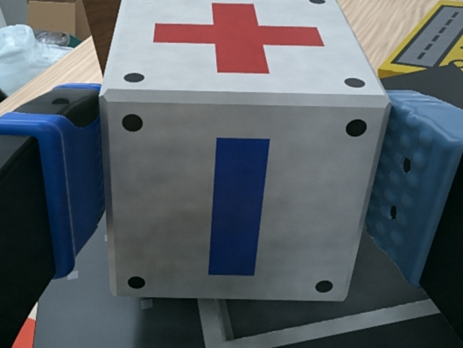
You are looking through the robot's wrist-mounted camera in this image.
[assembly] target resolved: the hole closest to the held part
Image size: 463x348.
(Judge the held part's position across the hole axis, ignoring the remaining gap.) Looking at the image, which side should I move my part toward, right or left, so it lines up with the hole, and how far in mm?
Right, 20.2 mm
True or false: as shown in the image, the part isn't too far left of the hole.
False
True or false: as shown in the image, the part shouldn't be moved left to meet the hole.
True
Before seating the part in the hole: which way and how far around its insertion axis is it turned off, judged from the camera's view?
clockwise 6.8°
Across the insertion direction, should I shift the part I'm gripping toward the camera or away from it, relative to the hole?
I should shift it toward the camera.
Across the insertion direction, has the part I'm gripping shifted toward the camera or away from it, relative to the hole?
It has shifted away from the camera.
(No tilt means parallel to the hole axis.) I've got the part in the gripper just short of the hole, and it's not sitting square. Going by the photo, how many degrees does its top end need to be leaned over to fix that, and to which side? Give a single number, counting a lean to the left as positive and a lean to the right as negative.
11.2°
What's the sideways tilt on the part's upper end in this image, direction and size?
Right, 11.2°
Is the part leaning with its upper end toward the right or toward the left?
Its upper end is leaning toward the right.
